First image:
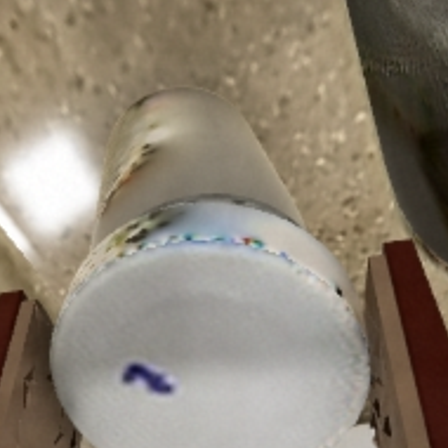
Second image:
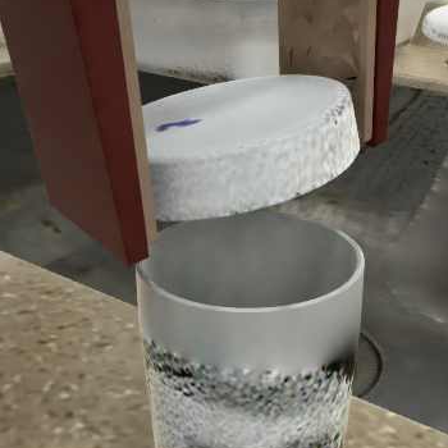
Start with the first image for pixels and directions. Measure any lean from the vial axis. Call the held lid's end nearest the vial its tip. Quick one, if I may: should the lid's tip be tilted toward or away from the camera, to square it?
Toward
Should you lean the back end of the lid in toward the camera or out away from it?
away
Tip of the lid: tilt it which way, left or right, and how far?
9° to the left
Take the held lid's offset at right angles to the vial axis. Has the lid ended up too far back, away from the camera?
No
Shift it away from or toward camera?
Away
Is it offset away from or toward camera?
Toward
